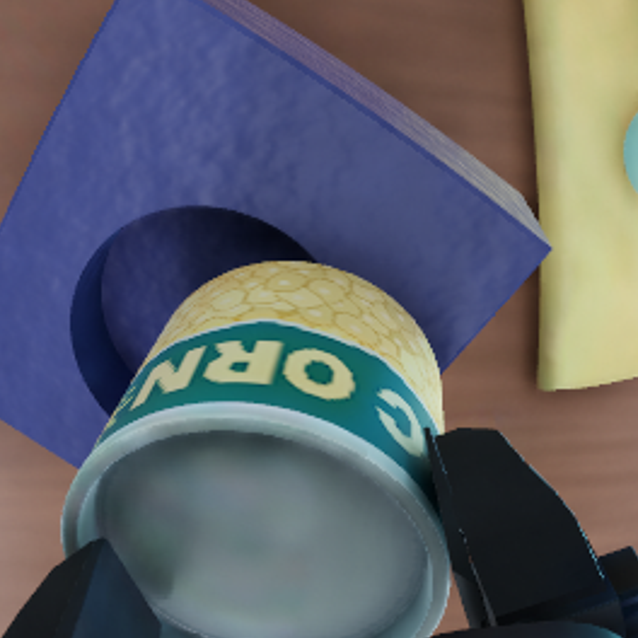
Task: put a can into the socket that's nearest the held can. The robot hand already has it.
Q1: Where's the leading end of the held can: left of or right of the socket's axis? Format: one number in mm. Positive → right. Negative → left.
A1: 23
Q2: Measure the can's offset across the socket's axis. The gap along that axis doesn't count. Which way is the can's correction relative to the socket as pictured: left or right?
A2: Left
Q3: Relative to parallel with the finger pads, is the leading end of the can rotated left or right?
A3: right
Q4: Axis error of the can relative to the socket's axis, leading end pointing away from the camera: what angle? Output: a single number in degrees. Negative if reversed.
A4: -1.6
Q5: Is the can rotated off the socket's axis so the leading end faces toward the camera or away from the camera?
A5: toward
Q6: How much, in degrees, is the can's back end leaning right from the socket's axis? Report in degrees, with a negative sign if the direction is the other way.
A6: 0.7
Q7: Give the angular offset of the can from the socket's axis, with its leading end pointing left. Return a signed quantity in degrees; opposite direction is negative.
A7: 0.7
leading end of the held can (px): (295, 395)
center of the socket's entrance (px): (205, 347)
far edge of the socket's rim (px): (169, 456)
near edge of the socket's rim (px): (251, 215)
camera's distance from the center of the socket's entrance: 17.3 cm
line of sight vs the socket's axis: 29.8°
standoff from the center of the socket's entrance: 6 mm
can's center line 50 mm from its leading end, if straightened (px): (256, 542)
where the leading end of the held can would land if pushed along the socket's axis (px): (298, 382)
